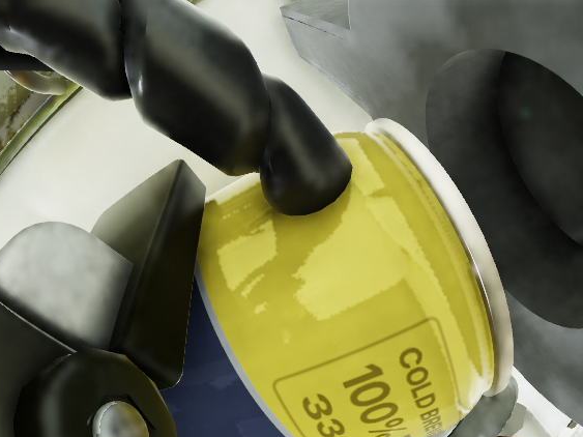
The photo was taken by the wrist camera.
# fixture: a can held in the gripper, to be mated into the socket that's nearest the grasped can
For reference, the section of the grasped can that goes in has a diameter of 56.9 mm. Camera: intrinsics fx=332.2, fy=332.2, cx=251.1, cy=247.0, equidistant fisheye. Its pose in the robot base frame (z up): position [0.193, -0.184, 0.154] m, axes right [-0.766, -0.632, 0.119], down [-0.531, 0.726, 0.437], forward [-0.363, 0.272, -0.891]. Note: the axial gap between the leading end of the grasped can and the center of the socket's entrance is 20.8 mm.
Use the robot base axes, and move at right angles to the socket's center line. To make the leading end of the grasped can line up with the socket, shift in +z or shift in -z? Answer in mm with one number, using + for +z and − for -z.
0
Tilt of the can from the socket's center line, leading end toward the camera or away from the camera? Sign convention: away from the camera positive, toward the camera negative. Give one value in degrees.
-8
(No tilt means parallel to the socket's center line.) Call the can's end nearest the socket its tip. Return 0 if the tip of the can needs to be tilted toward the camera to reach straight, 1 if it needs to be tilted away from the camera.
1
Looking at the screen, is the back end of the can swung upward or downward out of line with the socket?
upward
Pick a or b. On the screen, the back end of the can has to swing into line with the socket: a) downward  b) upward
a
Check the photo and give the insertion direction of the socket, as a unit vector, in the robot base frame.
[-0.36, -0.93, 0.00]
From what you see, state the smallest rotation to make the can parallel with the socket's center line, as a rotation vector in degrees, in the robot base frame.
[9, -4, -1]
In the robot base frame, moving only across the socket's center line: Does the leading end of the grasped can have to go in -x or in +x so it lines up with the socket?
+x
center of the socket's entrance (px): x=514, y=200
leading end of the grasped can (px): x=439, y=255
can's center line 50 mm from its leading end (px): x=210, y=353
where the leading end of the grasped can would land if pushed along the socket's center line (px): x=513, y=203
